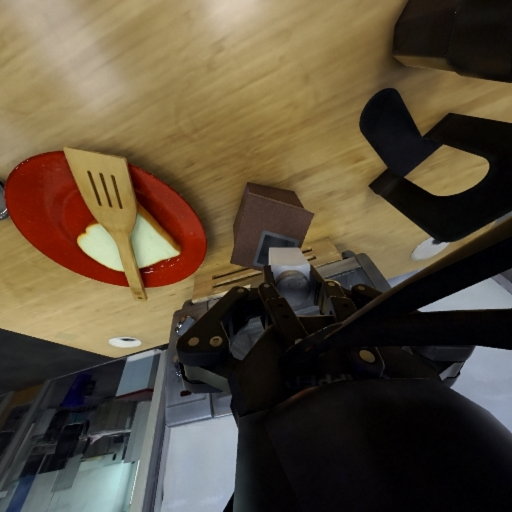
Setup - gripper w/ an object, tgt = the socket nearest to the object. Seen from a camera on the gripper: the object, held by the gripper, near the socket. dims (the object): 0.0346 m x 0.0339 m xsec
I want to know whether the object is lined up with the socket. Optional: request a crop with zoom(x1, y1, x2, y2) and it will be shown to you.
zoom(250, 190, 360, 300)
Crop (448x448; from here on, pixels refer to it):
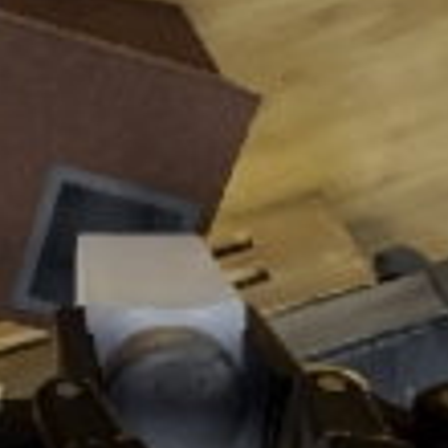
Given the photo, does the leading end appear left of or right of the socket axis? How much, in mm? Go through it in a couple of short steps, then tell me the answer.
Leading end at [135, 291], socket at [103, 256]
Gap along the axis ≈ 20.0 mm
Pushed straight in, it lands at [127, 266]
Its miss has a component of 20.1 px right
Scale that way ≈ 3.25 px/mm
Offset = 20.1 / 3.25 = 6.2 mm
Final answer: right, 6.2 mm
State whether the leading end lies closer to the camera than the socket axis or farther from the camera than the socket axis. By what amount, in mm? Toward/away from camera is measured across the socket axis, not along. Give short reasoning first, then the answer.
Leading end at [135, 291], socket at [103, 256]
Gap along the axis ≈ 20.0 mm
Pushed straight in, it lands at [127, 266]
Its miss has a component of 15.9 px farther from the camera
Scale that way ≈ 3.0 px/mm
Offset = 15.9 / 3.0 = 5.3 mm
Final answer: farther, 5.3 mm
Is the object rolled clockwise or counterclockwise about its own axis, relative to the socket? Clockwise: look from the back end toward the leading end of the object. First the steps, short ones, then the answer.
Across its leading end, its midline runs from [75, 291] to [194, 291]
Matched to the socket, that would run from [78, 275] to [191, 306]
So it's rolled about 16° counterclockwise
Final answer: counterclockwise
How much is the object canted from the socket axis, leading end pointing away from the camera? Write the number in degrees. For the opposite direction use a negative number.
+2
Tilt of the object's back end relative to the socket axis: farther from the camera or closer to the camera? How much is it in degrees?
closer, 2°
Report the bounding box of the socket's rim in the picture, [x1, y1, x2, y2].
[26, 180, 184, 326]
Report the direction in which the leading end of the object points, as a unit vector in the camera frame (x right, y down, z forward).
[0.02, -0.34, 0.94]
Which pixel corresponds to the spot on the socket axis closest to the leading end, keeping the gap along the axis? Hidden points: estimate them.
[109, 280]
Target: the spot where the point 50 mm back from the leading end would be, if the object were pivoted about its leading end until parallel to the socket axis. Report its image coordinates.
[162, 378]
